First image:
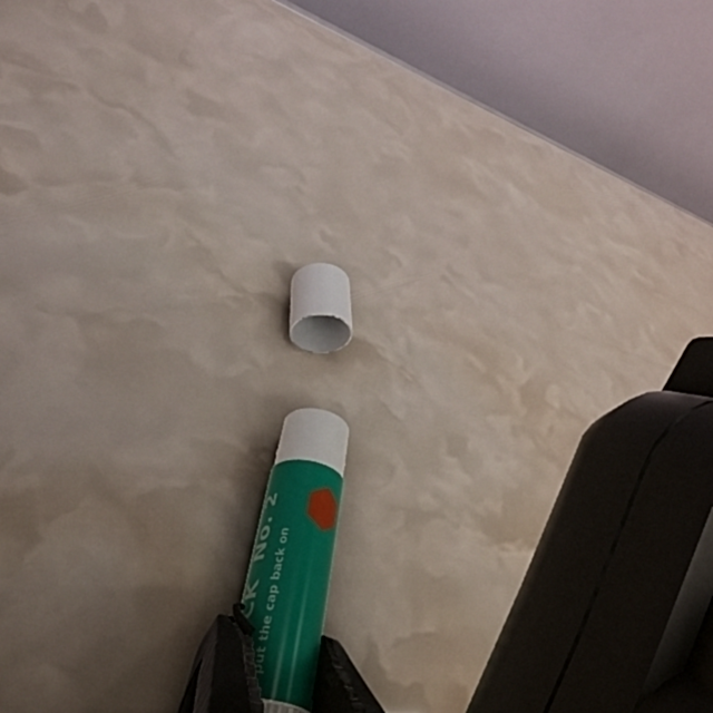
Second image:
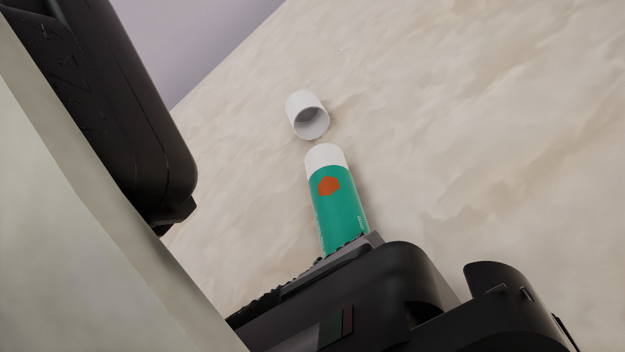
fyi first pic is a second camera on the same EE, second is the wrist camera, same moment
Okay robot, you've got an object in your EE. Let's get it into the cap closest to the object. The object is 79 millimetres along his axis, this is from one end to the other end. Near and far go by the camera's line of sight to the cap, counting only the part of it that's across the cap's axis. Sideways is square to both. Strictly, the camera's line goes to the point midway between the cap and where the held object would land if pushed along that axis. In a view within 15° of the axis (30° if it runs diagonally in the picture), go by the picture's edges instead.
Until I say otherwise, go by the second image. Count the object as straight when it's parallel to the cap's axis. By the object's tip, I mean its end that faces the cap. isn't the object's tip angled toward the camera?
yes
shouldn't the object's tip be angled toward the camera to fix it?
no
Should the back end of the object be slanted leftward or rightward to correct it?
It should be slanted rightward.
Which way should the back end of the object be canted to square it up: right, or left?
It should be canted right.
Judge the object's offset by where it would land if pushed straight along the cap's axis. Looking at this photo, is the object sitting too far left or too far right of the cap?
It's sitting too far left.
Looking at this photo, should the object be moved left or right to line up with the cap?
It should be moved right.
